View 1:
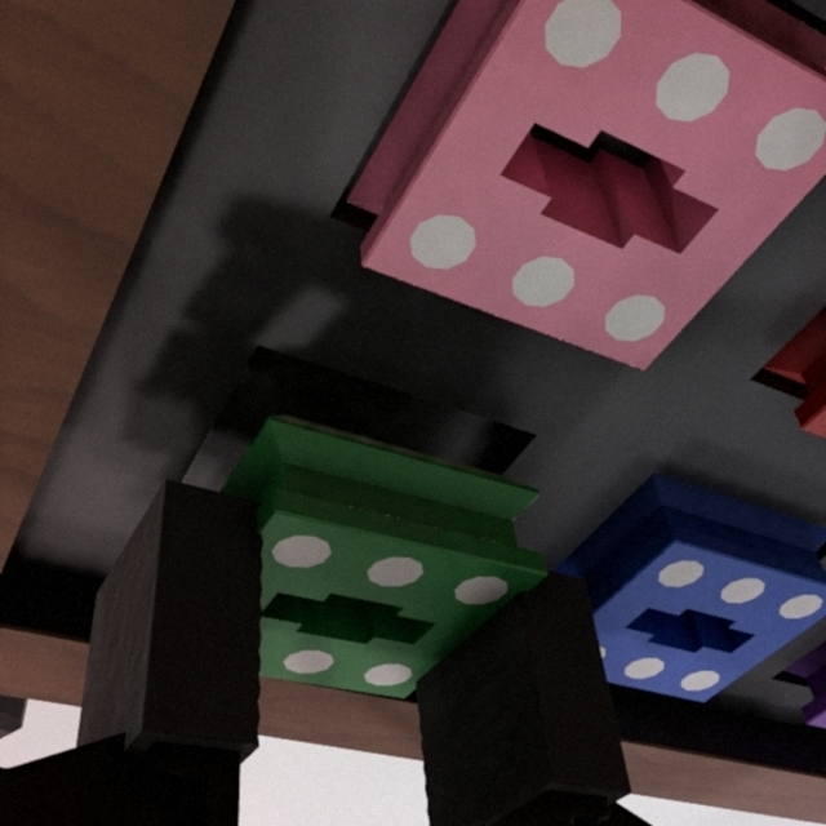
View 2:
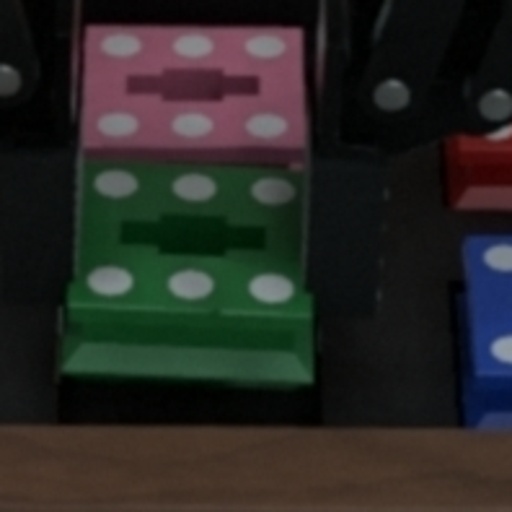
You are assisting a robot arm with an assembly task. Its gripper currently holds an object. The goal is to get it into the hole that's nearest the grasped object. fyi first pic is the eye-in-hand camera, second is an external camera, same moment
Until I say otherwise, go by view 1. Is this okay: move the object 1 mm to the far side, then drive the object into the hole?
Not yet. Swing the object's tail end 4 degrees to the near side, pivoting on its leading end. Then make that move, and slide it straight in.

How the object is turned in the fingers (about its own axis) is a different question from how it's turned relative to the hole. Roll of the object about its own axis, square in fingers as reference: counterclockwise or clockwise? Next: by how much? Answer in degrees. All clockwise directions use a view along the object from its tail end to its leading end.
0 degrees

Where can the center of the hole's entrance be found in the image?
[338, 486]

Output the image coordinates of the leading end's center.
[343, 514]

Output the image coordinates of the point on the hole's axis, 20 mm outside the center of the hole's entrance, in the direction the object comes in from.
[346, 671]

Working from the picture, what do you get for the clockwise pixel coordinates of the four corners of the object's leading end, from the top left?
[274, 401], [524, 471], [395, 600], [172, 555]

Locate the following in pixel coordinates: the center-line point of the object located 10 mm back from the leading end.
[348, 609]

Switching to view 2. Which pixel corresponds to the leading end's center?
[188, 318]

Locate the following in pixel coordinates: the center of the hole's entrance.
[189, 354]

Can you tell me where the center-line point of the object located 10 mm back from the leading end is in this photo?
[192, 242]

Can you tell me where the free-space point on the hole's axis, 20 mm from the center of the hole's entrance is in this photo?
[189, 197]

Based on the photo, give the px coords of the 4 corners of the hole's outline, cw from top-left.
[60, 277], [320, 279], [324, 436], [51, 434]

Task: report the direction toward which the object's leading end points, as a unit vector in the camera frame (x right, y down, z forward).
[-0.04, 0.77, 0.63]

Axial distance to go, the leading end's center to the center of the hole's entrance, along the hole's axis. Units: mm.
4 mm

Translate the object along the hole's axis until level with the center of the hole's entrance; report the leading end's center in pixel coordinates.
[188, 350]

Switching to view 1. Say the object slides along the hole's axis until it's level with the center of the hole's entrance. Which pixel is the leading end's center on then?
[341, 481]

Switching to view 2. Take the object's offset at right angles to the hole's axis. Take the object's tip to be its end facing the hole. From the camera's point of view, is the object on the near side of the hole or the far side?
The far side.

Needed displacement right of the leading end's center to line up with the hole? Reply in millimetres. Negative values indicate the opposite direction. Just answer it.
0
